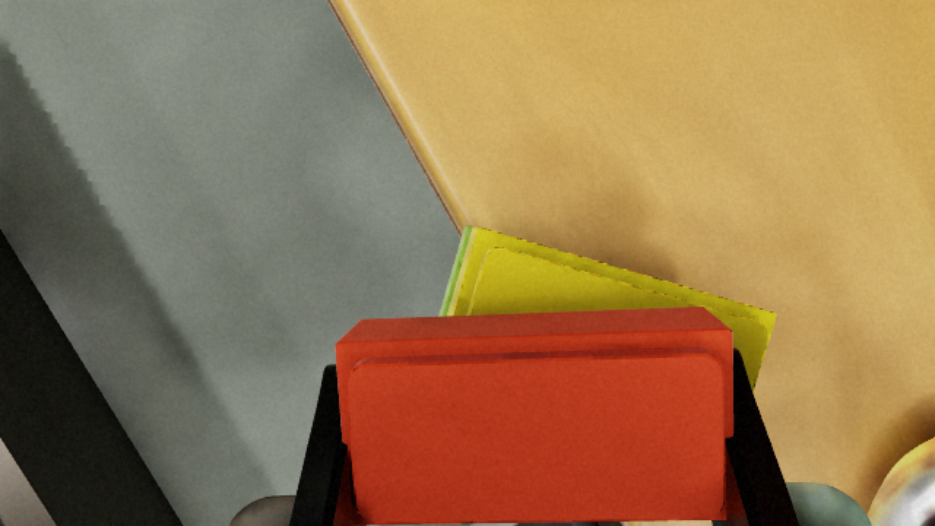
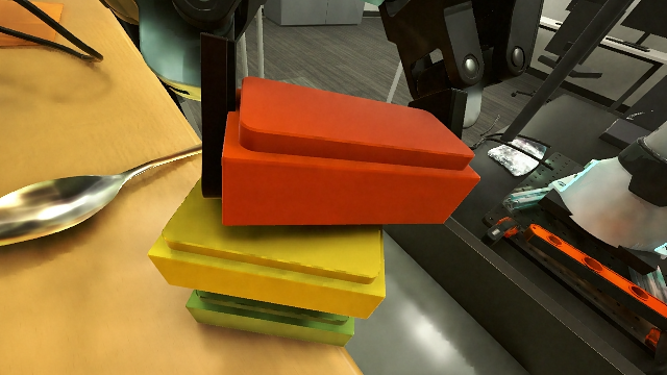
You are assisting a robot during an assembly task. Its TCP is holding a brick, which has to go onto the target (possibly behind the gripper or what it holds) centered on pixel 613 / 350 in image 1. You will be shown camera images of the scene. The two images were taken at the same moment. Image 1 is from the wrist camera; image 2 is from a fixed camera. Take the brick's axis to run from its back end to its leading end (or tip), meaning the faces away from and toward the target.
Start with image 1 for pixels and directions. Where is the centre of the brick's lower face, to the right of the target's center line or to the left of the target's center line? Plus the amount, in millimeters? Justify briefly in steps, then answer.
Leading end at (532, 395), target at (613, 350)
Gap along the axis ≈ 5.7 mm
Pushed straight on, it lands at (528, 388)
Its miss has a component of 84.5 px to the left
Scale that way ≈ 5.08 px/mm
Offset = 84.5 / 5.08 = 16.6 mm
Final answer: Left, 16.6 mm
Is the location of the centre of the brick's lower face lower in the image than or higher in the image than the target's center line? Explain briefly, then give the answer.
Leading end at (532, 395), target at (613, 350)
Gap along the axis ≈ 5.7 mm
Pushed straight on, it lands at (528, 388)
Its miss has a component of 38.0 px toward the bottom of the picture
Scale that way ≈ 5.07 px/mm
Offset = 38.0 / 5.07 = 7.5 mm
Final answer: Lower
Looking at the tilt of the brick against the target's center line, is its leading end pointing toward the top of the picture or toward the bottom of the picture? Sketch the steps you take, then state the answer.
Leading end at (532, 395)
20 mm back along its center line: (533, 433)
If it were straight, that would be at (549, 424)
The difference has a component of 9.2 px toward the bottom of the picture
At about 6.11 px/mm, that's 9.2 / 6.11 = 1.5 mm
Its back end leans asin(1.5 / 20) = 4° that way, so its leading end points toward the top of the picture
Final answer: Up
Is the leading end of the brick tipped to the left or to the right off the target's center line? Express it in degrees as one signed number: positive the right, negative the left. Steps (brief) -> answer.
Leading end at (532, 395)
20 mm back along its center line: (533, 433)
If it were straight, that would be at (549, 424)
The difference has a component of 15.7 px to the left
At about 6.16 px/mm, that's 15.7 / 6.16 = 2.5 mm
Its back end leans asin(2.5 / 20) = 7° that way, so its leading end points to the right
Final answer: 7
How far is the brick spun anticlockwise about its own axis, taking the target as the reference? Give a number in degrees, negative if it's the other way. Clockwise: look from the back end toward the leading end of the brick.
19
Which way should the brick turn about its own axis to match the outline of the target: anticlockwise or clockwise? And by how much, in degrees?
Clockwise, 19°
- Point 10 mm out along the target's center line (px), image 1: (626, 359)
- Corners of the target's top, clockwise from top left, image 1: (488, 242), (774, 325), (734, 454), (449, 375)
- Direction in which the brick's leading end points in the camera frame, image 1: [0.08, -0.13, 0.99]
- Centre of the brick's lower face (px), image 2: (337, 185)
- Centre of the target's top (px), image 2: (283, 218)
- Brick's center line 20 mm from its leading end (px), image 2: (358, 129)
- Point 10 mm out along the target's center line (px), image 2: (284, 195)
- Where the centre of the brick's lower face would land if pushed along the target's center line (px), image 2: (334, 197)
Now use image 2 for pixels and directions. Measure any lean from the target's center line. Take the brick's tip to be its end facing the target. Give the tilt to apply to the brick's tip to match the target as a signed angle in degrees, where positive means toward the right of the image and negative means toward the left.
+6°
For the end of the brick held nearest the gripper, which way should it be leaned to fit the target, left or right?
left
